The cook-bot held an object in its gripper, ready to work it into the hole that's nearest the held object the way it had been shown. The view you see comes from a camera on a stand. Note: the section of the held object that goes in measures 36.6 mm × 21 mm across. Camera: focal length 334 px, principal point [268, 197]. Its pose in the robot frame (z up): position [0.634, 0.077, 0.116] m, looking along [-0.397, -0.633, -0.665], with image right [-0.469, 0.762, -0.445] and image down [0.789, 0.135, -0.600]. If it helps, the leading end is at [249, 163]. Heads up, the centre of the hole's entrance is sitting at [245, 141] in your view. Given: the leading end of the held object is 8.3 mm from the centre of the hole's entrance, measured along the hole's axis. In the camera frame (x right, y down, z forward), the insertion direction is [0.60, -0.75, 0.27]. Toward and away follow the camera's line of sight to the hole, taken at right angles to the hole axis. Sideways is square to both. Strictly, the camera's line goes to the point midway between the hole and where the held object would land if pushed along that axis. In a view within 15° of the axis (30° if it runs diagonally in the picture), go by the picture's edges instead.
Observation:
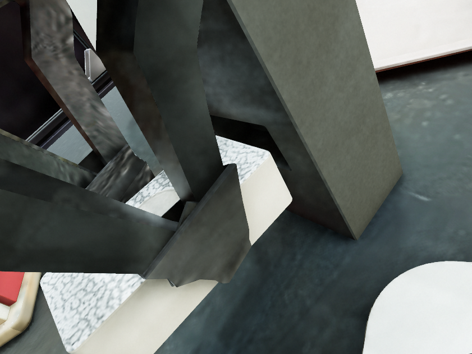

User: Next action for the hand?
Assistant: Swing the object's back end 5° right and 3° away from the camera, pivoting on its leading end. Move the object 6.2 mm left and 8.1 mm away from the camera. Then push it straight in.
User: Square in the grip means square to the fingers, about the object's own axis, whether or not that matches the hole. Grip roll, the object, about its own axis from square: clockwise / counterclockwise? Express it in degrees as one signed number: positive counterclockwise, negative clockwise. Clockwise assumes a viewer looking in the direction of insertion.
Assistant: 0
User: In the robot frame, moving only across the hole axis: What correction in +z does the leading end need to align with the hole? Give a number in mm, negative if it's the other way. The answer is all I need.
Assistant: 0.3
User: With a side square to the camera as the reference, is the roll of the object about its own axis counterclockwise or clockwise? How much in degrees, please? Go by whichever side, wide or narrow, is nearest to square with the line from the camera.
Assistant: Clockwise, 36°
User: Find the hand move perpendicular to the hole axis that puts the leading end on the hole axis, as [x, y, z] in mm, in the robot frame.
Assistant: [-1.9, -10.0, 0.3]
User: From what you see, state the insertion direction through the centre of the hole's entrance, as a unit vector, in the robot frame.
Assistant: [-0.98, 0.19, 0.00]
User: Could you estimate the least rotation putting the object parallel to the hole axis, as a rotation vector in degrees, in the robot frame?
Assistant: [1, 6, 0]
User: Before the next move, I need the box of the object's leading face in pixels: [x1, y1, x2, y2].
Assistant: [206, 131, 295, 198]
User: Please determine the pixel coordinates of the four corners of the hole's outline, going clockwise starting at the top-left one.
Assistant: [202, 113], [265, 125], [293, 171], [231, 152]
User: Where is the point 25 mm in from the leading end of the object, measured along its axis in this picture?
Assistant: [197, 213]
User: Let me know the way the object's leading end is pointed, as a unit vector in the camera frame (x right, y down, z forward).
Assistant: [0.65, -0.68, 0.33]
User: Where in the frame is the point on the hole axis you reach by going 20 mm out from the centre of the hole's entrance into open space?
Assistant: [210, 180]
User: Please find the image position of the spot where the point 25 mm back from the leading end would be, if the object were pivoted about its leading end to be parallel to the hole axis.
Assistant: [201, 218]
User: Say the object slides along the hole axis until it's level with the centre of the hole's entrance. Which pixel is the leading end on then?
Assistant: [263, 146]
